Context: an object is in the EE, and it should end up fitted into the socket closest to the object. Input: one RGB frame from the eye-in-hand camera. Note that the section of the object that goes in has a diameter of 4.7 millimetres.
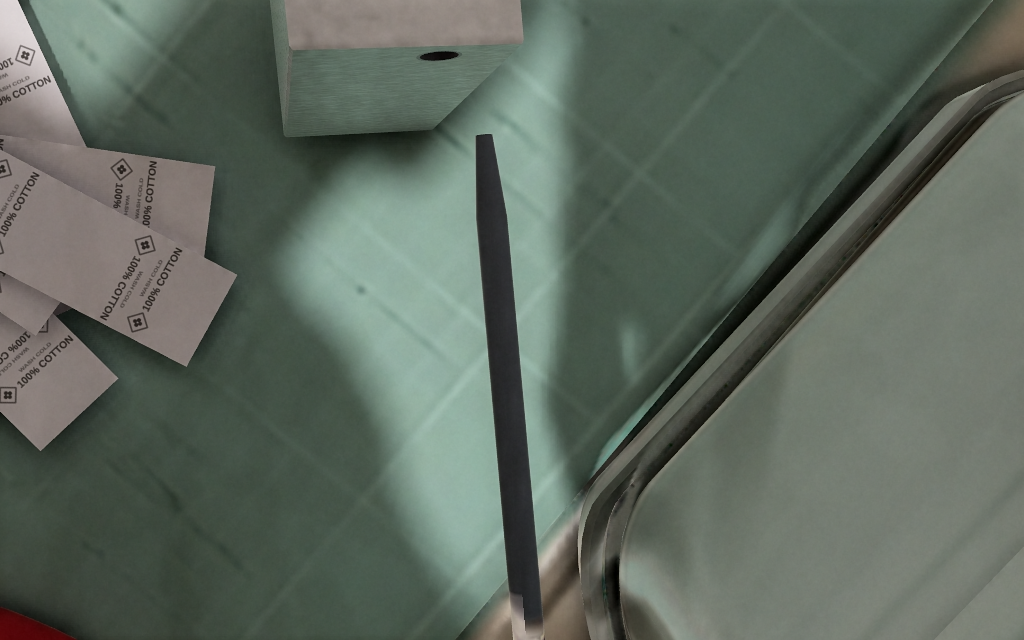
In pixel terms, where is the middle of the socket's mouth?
(439, 56)
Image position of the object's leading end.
(483, 135)
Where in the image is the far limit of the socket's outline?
(440, 60)
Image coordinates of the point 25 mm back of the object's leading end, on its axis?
(499, 305)
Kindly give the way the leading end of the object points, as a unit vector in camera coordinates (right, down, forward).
[-0.09, -0.99, -0.07]
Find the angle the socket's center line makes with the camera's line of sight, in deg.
77
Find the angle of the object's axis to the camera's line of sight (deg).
83
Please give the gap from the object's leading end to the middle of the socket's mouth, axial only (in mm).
13
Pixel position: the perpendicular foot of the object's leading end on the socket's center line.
(447, 141)
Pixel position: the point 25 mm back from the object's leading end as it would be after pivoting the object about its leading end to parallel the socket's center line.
(499, 305)
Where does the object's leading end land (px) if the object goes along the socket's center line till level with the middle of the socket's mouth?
(476, 47)
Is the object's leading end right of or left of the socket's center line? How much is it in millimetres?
5 mm right
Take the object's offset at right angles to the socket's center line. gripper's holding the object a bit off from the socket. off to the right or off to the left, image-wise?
to the right
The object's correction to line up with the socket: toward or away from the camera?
Away
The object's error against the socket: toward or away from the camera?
Toward
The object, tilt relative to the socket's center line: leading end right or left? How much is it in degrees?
0°
